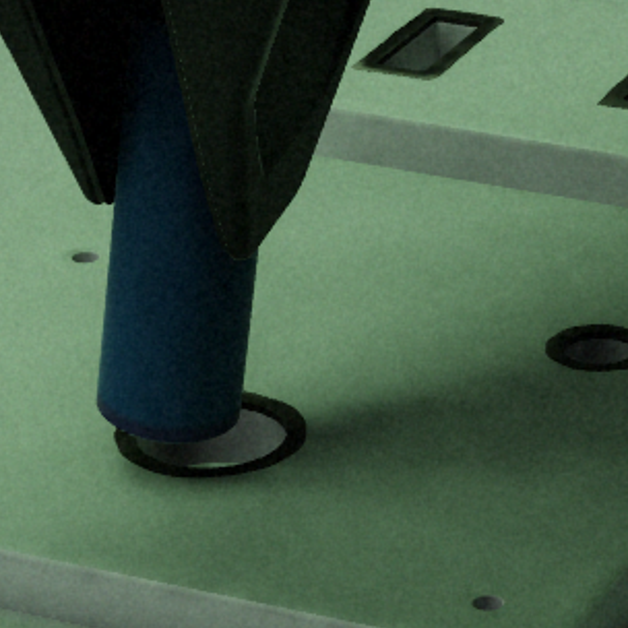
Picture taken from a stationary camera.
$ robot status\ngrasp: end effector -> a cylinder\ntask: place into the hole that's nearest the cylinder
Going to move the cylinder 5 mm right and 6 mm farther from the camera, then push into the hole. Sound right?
No. Swing the cylinder's top 8° left and 4° farther from the camera, pivoting on its leading end. Then make that move, and guide it straight in.
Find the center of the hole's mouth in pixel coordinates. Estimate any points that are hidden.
(211, 433)
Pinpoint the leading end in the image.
(167, 409)
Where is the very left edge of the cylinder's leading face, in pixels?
(95, 404)
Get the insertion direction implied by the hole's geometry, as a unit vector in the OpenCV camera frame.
[0.01, 0.87, 0.50]
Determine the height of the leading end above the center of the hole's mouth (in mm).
6
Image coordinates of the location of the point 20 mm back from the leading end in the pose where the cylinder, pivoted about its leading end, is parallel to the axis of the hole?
(157, 245)
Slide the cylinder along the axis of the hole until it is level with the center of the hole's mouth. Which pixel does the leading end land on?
(171, 460)
